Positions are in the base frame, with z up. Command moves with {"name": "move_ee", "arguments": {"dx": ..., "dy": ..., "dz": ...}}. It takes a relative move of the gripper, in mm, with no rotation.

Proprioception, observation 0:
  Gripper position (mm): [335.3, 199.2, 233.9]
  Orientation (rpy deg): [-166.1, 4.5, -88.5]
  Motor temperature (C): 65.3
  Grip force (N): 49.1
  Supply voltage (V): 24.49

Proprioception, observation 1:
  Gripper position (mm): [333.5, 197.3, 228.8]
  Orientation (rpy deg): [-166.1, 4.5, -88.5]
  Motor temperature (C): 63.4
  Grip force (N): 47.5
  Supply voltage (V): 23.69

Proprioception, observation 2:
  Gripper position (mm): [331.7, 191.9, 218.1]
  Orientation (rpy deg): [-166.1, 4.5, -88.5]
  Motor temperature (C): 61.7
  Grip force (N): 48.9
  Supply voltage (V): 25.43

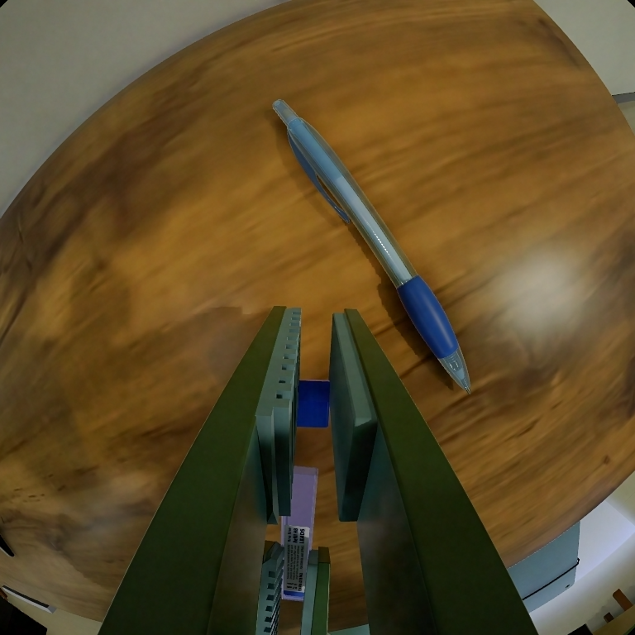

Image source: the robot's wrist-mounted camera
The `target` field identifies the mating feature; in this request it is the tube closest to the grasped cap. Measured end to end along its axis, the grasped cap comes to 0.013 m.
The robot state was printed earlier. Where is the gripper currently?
[331.7, 191.9, 218.1]

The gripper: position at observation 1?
[333.5, 197.3, 228.8]
